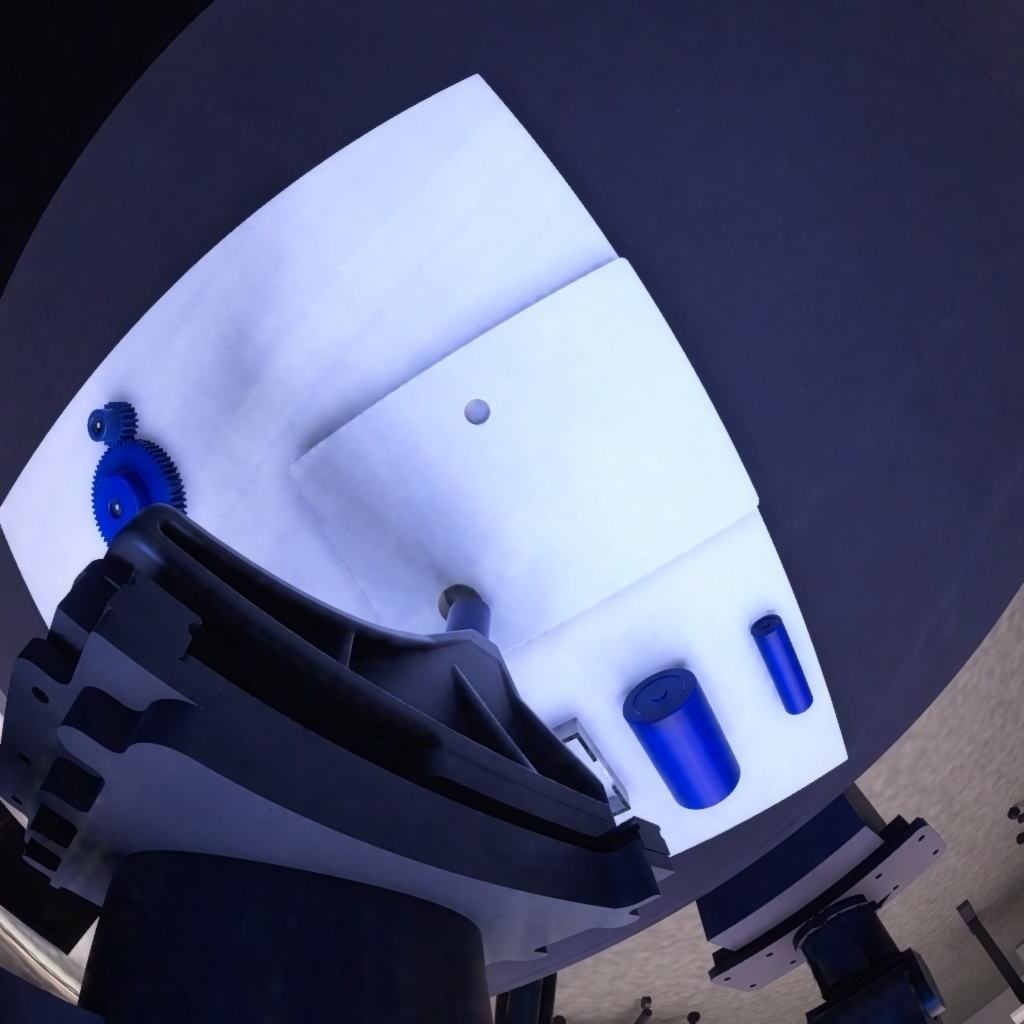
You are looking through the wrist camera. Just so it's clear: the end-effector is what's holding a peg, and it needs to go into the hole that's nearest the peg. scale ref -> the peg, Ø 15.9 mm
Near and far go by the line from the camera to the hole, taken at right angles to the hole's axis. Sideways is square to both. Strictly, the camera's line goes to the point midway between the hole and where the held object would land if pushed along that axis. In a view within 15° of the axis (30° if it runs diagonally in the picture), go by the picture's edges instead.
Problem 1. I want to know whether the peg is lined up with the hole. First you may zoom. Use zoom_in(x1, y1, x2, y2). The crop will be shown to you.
zoom_in(400, 560, 510, 670)
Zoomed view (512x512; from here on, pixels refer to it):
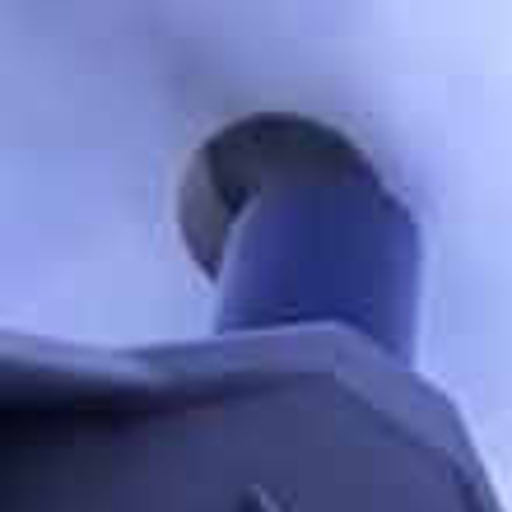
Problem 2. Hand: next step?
Tilt the peg's back end 5° left and 6° towards the camera, pivoting on its leading end. Shift the peg 4.7 mm left and 0.5 mm towards the camera. Then push it straight in.
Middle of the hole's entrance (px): [280, 213]
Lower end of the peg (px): [326, 256]
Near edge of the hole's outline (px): [314, 121]
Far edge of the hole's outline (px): [247, 302]
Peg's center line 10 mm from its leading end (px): [316, 319]
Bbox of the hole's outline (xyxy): [177, 115, 382, 308]
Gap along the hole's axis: 3.8 mm
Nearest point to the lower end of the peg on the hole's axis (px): [273, 229]
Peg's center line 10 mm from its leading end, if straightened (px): [310, 304]
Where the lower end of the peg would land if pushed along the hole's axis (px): [332, 239]
